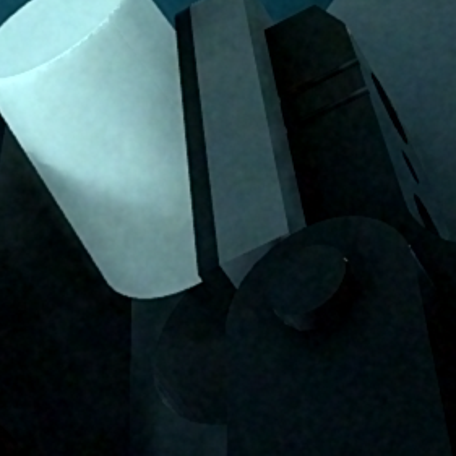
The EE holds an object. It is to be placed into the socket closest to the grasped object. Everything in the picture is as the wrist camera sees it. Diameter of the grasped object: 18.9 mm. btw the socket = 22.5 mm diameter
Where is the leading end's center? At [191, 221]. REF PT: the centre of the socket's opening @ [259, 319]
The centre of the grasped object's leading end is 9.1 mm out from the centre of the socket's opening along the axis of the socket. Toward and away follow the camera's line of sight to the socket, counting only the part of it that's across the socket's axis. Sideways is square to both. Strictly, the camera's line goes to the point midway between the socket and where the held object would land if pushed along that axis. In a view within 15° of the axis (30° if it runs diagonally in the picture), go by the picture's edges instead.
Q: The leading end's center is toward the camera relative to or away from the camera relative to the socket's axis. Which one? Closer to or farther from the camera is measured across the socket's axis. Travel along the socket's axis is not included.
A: Away

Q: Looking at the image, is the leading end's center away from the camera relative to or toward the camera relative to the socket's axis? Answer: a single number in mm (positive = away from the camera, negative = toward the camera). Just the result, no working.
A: 6
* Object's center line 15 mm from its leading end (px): [108, 101]
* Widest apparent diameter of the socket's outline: 248 px
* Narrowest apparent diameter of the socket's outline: 155 px
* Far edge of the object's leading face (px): [163, 180]
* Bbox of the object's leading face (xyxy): [105, 150, 281, 300]
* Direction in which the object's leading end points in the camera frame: [0.49, 0.79, 0.35]
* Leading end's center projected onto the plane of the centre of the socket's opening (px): [238, 289]
